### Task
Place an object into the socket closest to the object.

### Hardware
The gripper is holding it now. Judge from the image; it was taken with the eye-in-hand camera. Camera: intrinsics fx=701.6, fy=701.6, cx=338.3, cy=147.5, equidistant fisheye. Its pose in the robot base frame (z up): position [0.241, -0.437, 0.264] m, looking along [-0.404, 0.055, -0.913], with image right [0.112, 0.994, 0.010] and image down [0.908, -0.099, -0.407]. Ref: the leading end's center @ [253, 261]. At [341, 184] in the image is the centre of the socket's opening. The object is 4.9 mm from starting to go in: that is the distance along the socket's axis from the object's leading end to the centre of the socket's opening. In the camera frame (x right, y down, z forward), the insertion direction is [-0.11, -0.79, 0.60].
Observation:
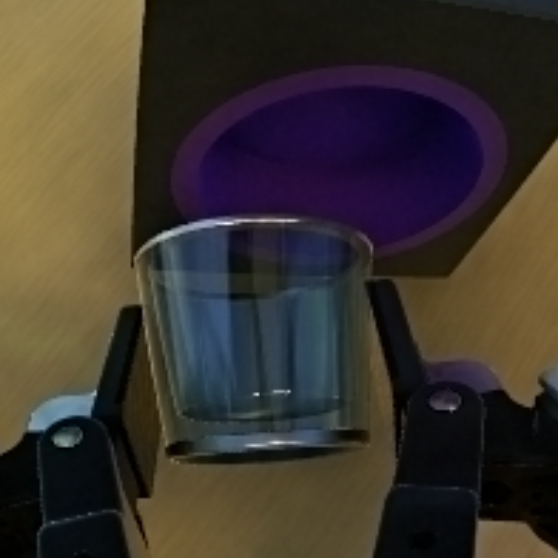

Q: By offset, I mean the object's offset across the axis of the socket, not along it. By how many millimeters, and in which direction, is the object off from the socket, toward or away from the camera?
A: 18.1 mm away from the camera

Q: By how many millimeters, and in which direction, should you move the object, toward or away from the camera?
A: 18.1 mm toward the camera

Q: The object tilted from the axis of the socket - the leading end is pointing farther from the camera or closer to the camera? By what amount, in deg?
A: 8 degrees closer

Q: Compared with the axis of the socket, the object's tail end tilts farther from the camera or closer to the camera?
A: Farther

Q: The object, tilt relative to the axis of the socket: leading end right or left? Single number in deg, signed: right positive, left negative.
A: 0

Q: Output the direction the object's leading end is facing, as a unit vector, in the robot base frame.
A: [-1.00, 0.00, -0.08]

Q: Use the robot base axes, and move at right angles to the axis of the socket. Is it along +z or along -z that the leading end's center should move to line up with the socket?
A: +z

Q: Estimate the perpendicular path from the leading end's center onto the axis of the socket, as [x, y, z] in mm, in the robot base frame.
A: [-4.1, 19.1, 17.3]

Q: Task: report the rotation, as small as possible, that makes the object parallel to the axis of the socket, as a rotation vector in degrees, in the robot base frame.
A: [0, -8, 0]

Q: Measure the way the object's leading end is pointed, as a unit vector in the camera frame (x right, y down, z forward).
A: [-0.11, -0.87, 0.48]

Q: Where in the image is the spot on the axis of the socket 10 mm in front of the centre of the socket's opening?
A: [348, 229]

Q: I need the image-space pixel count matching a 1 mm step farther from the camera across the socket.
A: 3.0

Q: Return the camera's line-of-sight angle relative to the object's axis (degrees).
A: 70

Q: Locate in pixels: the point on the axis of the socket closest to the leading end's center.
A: [344, 206]

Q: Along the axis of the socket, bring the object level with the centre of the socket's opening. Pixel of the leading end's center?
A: [252, 240]
